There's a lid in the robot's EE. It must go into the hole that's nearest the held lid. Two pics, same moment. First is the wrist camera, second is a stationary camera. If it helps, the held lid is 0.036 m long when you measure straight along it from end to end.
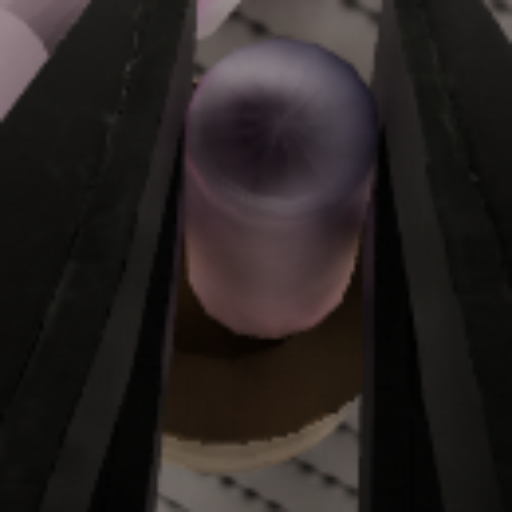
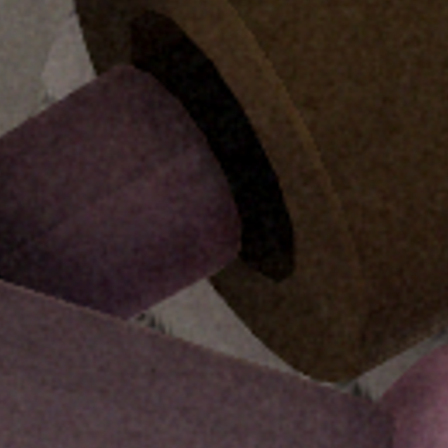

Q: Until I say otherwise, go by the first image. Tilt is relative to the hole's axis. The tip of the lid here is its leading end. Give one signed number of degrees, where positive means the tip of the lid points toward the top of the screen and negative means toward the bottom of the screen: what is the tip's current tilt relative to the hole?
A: -2
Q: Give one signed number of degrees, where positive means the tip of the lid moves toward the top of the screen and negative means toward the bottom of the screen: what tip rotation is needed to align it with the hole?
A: 2
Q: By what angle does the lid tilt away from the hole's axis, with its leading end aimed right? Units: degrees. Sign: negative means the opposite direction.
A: 1
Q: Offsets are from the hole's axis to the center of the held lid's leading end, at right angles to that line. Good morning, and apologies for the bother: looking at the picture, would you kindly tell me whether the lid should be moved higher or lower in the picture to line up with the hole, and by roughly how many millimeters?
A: Higher, by 1 mm
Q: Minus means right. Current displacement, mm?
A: -4 mm
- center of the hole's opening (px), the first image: (225, 253)
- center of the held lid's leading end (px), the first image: (269, 261)
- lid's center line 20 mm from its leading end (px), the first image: (276, 194)
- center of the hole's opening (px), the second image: (211, 145)
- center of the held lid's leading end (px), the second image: (182, 159)
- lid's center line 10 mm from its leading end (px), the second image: (60, 231)
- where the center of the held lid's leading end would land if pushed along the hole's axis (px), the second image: (195, 152)
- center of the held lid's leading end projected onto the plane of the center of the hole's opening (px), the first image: (269, 263)
